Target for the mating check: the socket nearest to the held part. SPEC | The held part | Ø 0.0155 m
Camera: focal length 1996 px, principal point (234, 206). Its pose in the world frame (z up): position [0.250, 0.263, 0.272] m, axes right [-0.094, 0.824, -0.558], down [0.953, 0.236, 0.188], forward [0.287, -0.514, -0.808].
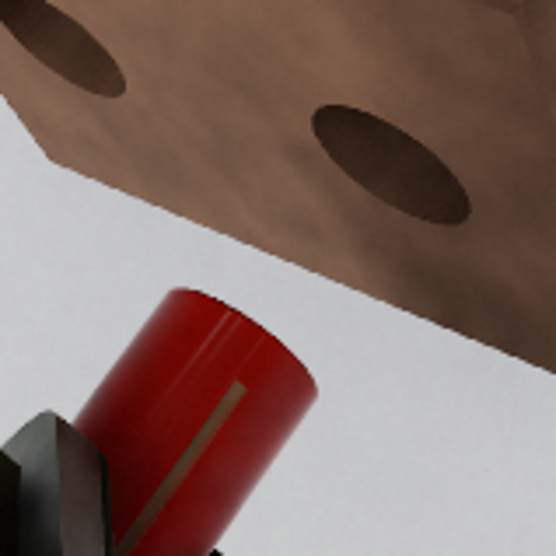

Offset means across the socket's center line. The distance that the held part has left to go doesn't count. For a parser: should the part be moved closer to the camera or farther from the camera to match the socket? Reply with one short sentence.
It should be moved farther from the camera.

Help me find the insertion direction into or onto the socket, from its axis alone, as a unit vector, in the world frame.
[-0.70, 0.12, -0.71]

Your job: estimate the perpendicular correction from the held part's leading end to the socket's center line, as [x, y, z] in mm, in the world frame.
[2.5, -0.3, -2.5]

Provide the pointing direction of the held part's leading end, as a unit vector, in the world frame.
[-0.69, 0.12, -0.72]

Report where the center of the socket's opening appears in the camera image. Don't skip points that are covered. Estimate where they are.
(390, 166)

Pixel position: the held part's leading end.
(243, 343)

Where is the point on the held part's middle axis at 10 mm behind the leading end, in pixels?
(175, 439)

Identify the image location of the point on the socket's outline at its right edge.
(468, 220)

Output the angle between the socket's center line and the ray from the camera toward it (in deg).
68

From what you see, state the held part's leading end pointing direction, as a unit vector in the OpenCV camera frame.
[0.56, -0.76, 0.32]

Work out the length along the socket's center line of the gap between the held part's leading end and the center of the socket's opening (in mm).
22

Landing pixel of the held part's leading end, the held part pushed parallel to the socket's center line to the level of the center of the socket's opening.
(382, 144)
